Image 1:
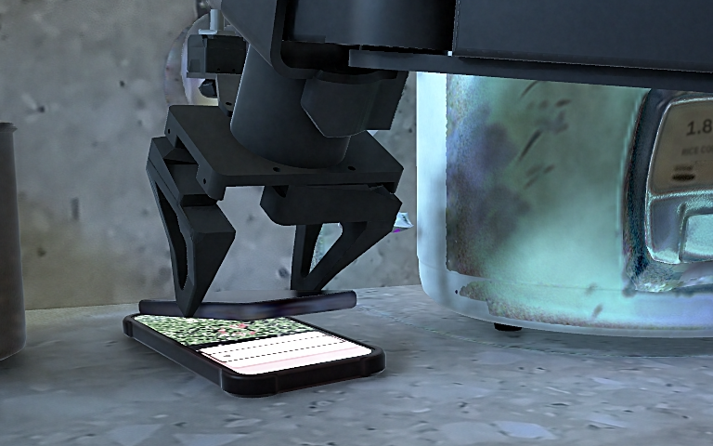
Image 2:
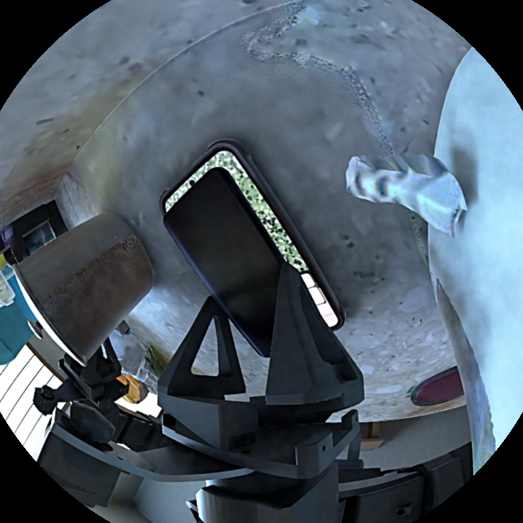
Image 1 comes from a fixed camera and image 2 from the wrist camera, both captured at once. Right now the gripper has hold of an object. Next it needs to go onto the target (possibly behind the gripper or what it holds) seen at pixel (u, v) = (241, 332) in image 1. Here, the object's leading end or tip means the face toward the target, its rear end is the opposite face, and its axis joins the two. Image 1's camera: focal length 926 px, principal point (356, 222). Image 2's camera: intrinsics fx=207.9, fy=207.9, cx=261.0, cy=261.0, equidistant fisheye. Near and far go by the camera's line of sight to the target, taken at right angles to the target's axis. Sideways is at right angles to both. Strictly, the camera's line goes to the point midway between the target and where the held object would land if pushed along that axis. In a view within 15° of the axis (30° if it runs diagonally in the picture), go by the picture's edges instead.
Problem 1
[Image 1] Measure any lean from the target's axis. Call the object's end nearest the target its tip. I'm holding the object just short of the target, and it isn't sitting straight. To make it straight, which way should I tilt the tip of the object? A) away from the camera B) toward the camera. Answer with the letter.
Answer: A
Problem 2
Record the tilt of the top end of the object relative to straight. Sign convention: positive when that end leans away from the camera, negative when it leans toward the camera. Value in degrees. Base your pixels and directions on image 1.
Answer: 7°
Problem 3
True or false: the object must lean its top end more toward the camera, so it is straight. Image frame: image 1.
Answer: True
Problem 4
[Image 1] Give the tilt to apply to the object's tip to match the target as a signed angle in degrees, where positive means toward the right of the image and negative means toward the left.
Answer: -3°
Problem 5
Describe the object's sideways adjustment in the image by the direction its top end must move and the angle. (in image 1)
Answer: Right, 3°
